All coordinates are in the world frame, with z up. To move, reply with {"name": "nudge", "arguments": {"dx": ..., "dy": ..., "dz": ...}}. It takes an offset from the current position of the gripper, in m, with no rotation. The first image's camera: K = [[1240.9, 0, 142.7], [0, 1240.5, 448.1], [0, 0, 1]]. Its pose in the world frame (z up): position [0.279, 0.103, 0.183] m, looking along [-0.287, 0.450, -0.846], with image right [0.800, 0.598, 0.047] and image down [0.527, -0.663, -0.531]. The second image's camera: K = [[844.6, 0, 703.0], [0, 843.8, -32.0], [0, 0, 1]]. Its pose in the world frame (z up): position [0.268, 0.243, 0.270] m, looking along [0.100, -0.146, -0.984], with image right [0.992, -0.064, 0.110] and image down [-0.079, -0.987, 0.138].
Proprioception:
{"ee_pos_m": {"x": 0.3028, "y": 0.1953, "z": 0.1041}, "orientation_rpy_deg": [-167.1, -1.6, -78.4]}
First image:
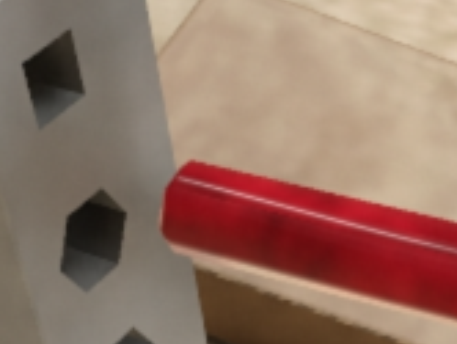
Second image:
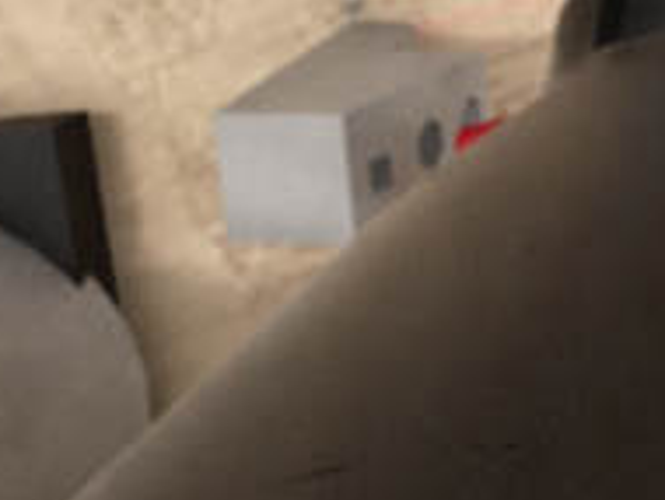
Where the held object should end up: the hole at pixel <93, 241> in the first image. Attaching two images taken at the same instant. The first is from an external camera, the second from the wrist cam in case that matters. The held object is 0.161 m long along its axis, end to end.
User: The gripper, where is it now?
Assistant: {"x": 0.3028, "y": 0.1953, "z": 0.1041}
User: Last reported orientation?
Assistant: [-167.1, -1.6, -78.4]
